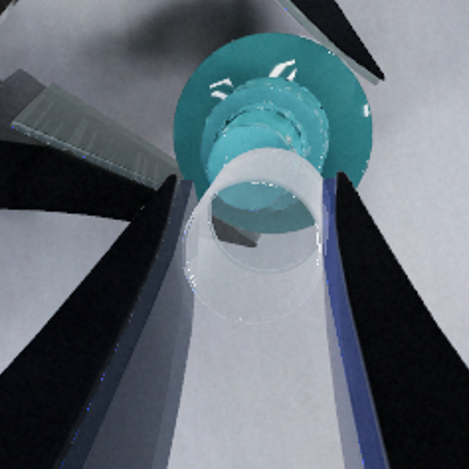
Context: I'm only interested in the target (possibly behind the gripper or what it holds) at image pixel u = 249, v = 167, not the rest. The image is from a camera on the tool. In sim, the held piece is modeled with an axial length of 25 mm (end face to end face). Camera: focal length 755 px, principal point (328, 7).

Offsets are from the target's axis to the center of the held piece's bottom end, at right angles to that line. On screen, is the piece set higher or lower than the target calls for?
lower

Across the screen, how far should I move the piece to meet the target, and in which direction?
3 mm to the left

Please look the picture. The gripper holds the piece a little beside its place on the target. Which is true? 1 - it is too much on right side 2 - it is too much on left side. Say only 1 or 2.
1

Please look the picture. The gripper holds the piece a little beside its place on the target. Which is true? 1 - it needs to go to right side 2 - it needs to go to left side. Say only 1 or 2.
2
